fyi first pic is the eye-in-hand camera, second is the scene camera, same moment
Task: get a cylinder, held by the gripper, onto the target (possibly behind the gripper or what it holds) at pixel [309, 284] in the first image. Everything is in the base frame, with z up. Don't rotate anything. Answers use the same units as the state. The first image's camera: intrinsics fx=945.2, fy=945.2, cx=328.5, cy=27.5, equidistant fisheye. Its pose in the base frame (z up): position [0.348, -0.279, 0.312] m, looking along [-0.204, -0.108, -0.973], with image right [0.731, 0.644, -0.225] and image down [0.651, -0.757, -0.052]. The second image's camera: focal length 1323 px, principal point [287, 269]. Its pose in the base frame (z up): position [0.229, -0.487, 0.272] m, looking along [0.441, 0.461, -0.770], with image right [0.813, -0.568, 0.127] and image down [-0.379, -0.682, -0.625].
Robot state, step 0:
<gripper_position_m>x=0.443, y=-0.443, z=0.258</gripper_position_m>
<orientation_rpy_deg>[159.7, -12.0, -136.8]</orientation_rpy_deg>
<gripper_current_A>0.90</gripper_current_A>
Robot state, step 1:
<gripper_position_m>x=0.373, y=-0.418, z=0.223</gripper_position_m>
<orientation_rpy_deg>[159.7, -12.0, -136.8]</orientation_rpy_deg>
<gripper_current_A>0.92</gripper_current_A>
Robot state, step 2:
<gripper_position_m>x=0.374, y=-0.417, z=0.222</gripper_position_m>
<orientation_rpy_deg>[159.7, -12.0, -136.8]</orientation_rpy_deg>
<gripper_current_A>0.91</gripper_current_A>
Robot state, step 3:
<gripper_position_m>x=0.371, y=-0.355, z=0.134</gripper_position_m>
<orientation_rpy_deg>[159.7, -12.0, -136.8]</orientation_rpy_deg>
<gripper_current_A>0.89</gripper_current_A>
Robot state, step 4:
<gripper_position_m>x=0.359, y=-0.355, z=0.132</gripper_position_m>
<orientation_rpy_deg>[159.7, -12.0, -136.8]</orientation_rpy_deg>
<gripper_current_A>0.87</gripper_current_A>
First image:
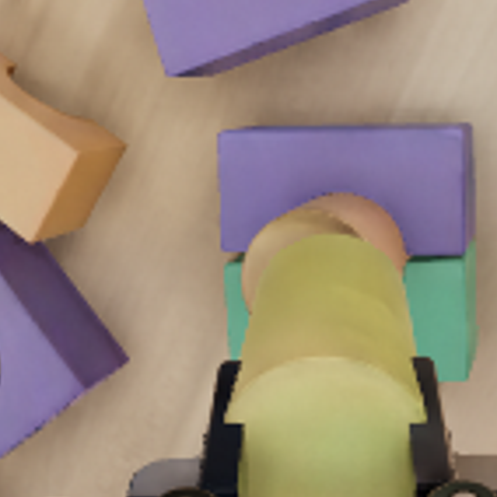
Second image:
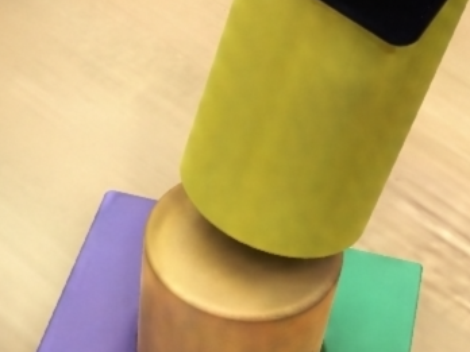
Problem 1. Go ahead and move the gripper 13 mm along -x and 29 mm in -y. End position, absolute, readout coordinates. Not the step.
x=0.346, y=-0.384, z=0.132

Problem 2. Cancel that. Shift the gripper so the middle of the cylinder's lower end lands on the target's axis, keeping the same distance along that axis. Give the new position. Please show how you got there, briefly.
Now at x=0.359, y=-0.355, z=0.132
Move by x=-0.007, y=-0.003, z=0.000
x: 0.359 - 0.007 = 0.352
y: -0.355 - 0.003 = -0.358
z: 0.132 + 0.000 = 0.132
=> x=0.352, y=-0.358, z=0.132

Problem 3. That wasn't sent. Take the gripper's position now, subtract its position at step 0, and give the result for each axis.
x=-0.084, y=0.088, z=-0.126

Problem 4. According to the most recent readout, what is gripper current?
0.87 A

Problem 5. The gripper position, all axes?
x=0.359, y=-0.355, z=0.132
